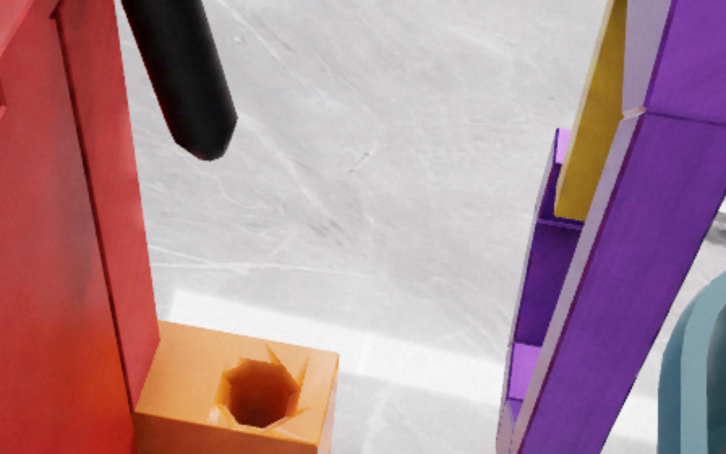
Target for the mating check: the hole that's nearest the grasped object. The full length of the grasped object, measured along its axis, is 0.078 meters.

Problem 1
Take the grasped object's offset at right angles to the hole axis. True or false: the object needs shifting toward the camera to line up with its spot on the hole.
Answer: True
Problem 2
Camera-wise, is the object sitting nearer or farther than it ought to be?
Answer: farther
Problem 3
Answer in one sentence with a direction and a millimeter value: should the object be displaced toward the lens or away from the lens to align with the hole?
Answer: It should be displaced 1 mm toward the lens.
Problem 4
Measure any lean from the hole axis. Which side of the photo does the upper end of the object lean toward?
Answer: The left.
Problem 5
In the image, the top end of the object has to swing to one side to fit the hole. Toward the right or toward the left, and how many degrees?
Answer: Toward the right, 13°
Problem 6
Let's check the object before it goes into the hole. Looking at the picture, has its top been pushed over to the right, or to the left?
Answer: Left
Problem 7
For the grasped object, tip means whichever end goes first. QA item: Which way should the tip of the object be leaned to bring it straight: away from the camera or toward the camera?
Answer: The tip should be leaned 7° away from the camera.
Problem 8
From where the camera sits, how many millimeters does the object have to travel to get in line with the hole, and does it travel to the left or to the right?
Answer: 4 mm, to the right
